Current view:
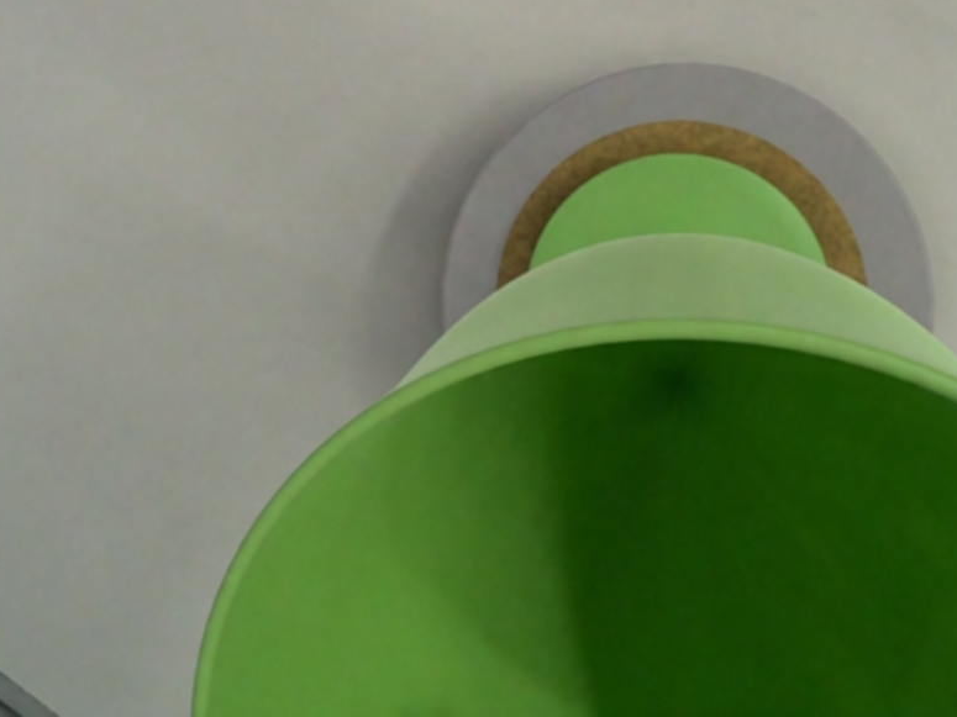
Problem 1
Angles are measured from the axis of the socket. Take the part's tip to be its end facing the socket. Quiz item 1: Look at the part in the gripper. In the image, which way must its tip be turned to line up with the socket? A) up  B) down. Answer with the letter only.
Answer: B
